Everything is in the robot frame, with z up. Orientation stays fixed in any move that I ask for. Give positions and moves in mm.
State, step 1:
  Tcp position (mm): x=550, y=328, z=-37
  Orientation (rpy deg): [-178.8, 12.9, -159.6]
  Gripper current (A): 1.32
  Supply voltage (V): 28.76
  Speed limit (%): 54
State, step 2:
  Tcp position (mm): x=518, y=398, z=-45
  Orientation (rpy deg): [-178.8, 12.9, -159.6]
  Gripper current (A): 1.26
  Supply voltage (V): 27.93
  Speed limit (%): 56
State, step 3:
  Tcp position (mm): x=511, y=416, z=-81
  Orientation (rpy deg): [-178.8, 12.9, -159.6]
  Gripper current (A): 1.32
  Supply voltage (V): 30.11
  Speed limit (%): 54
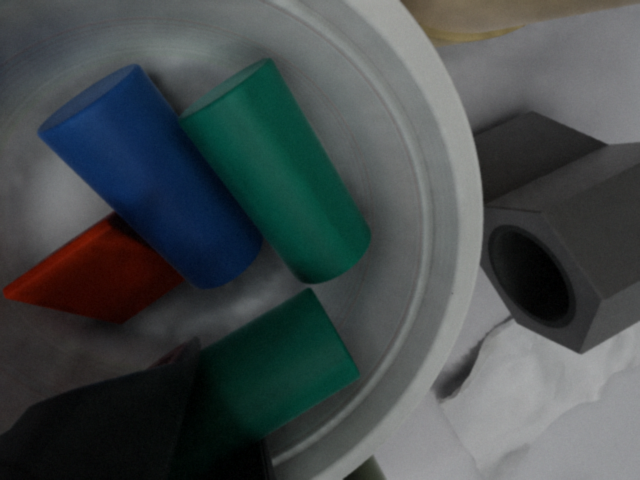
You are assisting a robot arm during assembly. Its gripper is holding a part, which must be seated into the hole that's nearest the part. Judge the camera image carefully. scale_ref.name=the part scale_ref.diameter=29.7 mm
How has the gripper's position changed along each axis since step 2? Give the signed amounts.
x=-7, y=18, z=-36
